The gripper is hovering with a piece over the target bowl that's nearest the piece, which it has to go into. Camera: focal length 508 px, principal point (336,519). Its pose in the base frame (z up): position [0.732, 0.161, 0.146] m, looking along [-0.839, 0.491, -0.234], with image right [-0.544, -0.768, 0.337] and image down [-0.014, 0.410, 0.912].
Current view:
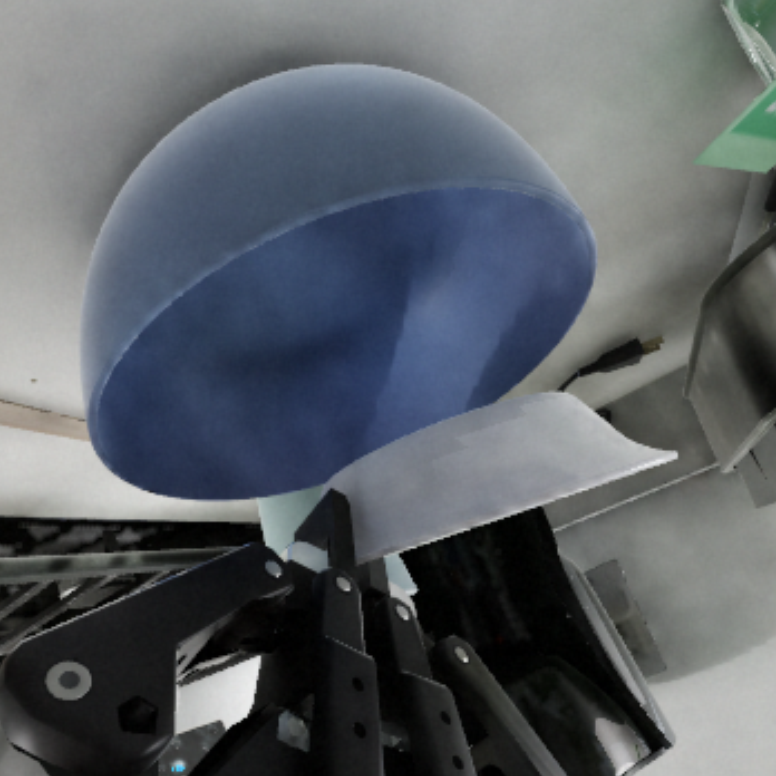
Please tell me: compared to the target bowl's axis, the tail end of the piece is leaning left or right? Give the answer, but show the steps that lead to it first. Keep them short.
Leading end at (439,446)
30 mm back along its center line: (467,521)
If it were straight, that would be at (471,519)
The difference has a component of 4.4 px left
At about 2.79 px/mm, that's 4.4 / 2.79 = 1.6 mm
Its tail end leans asin(1.6 / 30) = 3° that way, so its leading end points right
Final answer: Left

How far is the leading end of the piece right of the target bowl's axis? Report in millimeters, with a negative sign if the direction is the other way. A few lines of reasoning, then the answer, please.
Leading end at (439,446), target bowl at (349,399)
Gap along the axis ≈ 22.5 mm
Pushed straight in, it lands at (417,395)
Its miss has a component of 64.4 px right
Scale that way ≈ 2.74 px/mm
Offset = 64.4 / 2.74 = 23.5 mm
Final answer: 23.5

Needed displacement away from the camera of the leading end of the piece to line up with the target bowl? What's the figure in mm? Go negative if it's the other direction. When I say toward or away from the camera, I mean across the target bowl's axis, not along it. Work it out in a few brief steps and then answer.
Leading end at (439,446), target bowl at (349,399)
Gap along the axis ≈ 22.5 mm
Pushed straight in, it lands at (417,395)
Its miss has a component of 25.4 px away from the camera
Scale that way ≈ 1.12 px/mm
Offset = 25.4 / 1.12 = 22.7 mm
Final answer: -22.7

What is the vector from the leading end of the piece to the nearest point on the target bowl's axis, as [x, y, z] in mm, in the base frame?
[29.3, 14.4, 0.0]

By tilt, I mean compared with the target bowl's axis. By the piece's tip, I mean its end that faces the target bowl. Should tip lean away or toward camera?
away

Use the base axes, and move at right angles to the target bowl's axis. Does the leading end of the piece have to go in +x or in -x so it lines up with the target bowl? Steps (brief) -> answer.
Move right ≈ -23.5 mm, along [-0.34, -0.94, 0.00]
Move away from the camera ≈ -22.7 mm, along [-0.94, 0.34, 0.00]
x: -23.5 × -0.34 + -22.7 × -0.94 = 29.3 mm
Final answer: +x

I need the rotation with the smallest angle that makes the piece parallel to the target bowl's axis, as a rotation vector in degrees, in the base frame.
[5, 6, 0]

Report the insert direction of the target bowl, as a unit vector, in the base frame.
[0.00, 0.00, -1.00]
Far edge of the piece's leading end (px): (441,464)
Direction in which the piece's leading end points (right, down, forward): [-0.32, -0.94, 0.10]
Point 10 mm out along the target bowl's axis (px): (358,423)
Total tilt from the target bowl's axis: 8°
